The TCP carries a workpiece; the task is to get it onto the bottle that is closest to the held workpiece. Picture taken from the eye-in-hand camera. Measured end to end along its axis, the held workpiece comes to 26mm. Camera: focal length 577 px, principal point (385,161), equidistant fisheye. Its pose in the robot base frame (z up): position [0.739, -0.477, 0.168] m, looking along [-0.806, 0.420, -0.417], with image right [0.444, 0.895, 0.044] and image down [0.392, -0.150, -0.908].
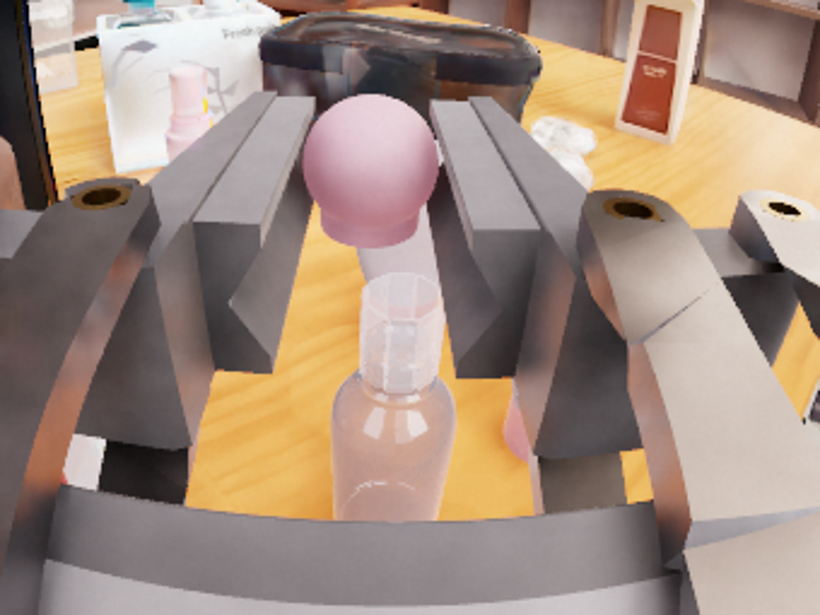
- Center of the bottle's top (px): (403,295)
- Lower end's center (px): (369,223)
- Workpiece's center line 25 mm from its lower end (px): (372,101)
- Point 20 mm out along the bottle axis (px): (409,212)
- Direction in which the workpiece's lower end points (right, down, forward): [-0.03, 0.92, 0.40]
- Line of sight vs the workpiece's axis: 60°
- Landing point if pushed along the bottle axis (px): (367,288)

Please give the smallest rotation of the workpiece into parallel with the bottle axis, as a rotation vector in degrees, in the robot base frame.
[0, 1, 0]

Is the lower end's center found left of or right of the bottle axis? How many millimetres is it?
Left, 8 mm

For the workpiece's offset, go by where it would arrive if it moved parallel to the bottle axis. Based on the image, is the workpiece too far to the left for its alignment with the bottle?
Yes

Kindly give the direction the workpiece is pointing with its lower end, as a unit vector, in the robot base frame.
[0.02, 0.00, -1.00]

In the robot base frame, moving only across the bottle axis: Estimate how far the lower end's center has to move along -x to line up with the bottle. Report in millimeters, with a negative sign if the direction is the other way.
-5

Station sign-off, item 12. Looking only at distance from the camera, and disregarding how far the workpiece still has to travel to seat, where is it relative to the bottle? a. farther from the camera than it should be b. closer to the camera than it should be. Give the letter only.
a
